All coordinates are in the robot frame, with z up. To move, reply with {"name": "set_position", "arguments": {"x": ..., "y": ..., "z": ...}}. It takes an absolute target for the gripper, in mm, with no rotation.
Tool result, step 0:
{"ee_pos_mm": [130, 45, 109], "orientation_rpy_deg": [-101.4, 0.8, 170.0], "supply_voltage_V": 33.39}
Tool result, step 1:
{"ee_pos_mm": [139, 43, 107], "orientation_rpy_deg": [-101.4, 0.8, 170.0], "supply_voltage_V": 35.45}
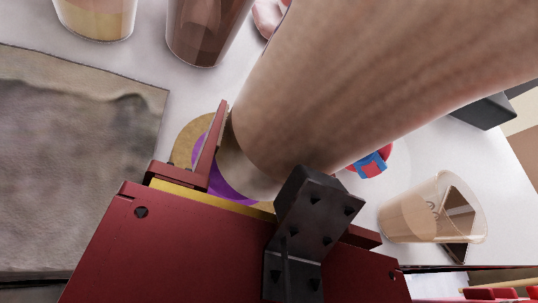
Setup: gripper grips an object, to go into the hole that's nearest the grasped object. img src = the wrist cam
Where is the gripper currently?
[139, 43, 107]
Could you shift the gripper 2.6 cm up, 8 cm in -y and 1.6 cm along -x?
{"name": "set_position", "arguments": {"x": 123, "y": -37, "z": 133}}
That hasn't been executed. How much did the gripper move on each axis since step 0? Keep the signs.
[9, -2, -2]
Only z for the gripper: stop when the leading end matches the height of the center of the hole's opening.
{"name": "set_position", "arguments": {"x": 139, "y": 43, "z": 52}}
